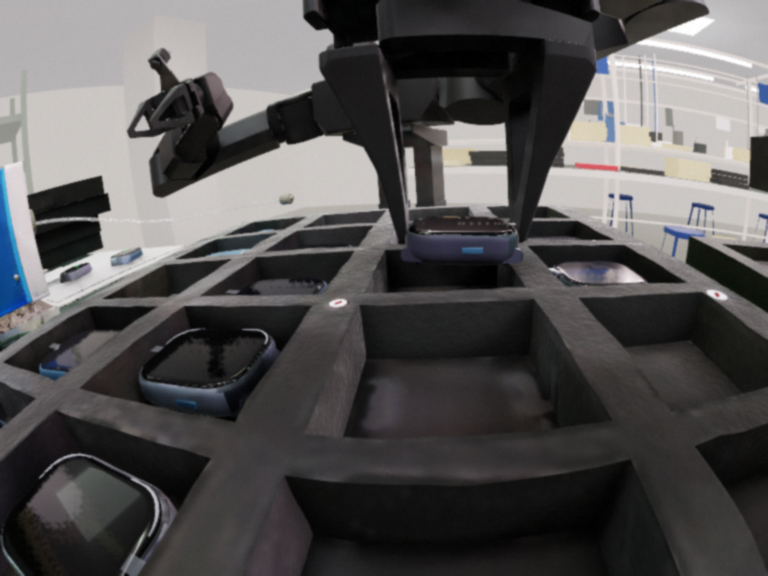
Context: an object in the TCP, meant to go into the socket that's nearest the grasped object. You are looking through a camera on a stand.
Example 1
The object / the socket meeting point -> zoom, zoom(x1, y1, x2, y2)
zoom(290, 50, 670, 430)
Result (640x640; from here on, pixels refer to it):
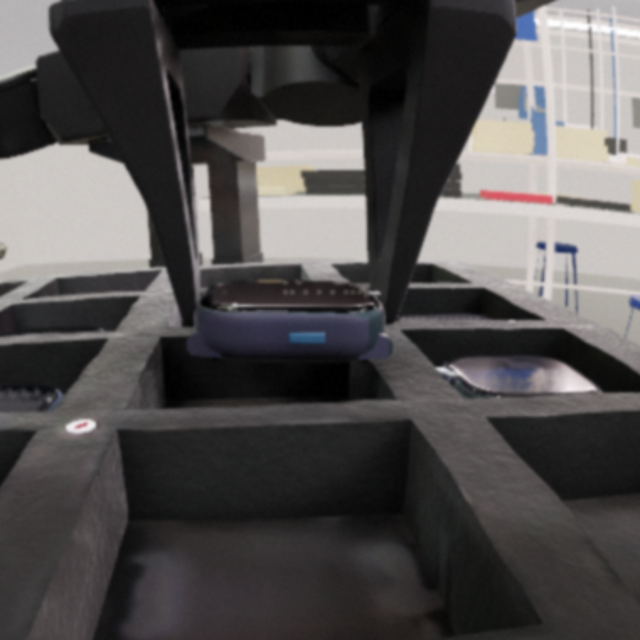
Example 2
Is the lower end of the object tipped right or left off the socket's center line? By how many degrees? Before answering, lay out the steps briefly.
Lower end at [288, 347]
10 mm back along its center line: [289, 308]
If it were straight, that would be at [288, 308]
The difference has a component of 0.9 px right
At about 4.02 px/mm, that's 0.9 / 4.02 = 0.2 mm
Its back end leans asin(0.2 / 10) = 1° that way, so its lower end points left
=> 1° left
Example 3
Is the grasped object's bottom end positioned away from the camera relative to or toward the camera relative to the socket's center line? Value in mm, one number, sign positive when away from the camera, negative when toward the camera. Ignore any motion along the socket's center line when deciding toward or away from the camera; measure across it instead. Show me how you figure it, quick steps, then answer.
Lower end at [288, 347], socket at [258, 363]
Gap along the axis ≈ 3.6 mm
Pushed straight in, it lands at [289, 360]
Its miss has a component of 1.8 px away from the camera
Scale that way ≈ 1.2 px/mm
Offset = 1.8 / 1.2 = 1.5 mm
=> 1.5
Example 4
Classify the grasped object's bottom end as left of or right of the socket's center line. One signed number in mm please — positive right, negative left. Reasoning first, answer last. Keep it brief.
Lower end at [288, 347], socket at [258, 363]
Gap along the axis ≈ 3.6 mm
Pushed straight in, it lands at [289, 360]
Its miss has a component of 31.0 px right
Scale that way ≈ 3.93 px/mm
Offset = 31.0 / 3.93 = 7.9 mm
=> 7.9
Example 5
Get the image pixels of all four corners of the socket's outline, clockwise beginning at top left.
[159, 336], [351, 330], [400, 403], [122, 410]
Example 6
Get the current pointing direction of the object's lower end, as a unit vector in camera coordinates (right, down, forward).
[0.06, 0.93, 0.37]
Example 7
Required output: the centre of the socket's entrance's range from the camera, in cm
15.0 cm
